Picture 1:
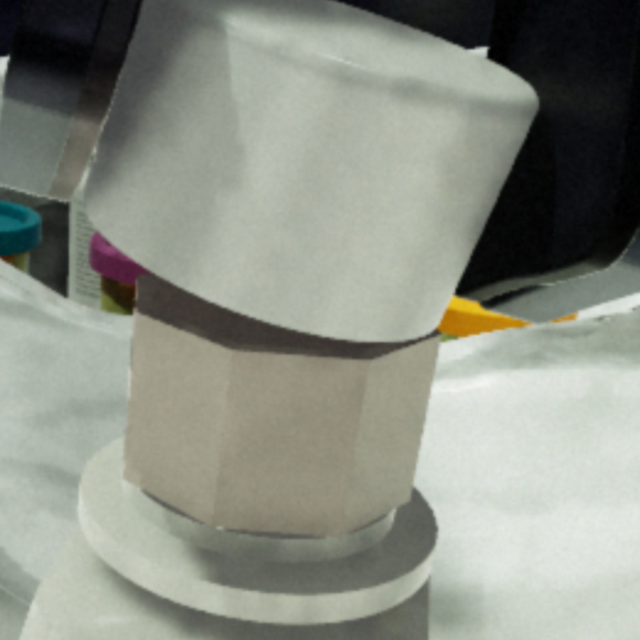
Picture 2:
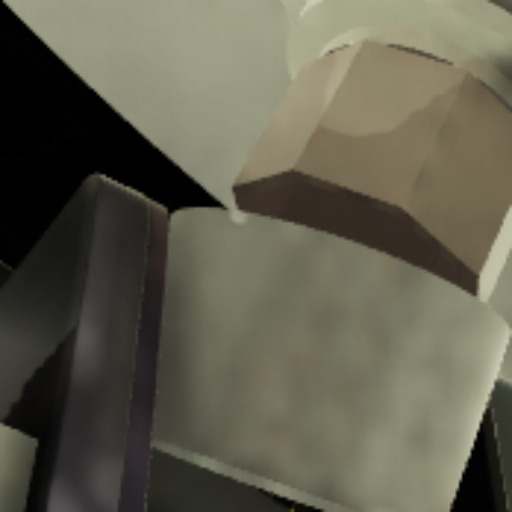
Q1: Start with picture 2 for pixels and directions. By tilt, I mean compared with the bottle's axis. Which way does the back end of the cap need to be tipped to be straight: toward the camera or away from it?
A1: The back end needs to be tipped toward the camera.

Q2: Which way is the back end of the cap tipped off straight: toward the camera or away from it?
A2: The back end is tipped away from the camera.

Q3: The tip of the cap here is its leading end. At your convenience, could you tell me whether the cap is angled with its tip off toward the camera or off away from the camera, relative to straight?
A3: Toward

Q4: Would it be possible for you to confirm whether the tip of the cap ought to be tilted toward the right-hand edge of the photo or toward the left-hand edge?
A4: It ought to be tilted toward the right-hand edge.

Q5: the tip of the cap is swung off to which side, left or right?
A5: left

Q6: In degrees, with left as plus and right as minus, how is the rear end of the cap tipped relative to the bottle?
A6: -7°

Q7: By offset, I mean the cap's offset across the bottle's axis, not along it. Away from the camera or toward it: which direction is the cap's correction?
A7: Away from the camera.

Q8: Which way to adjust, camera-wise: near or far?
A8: Far.
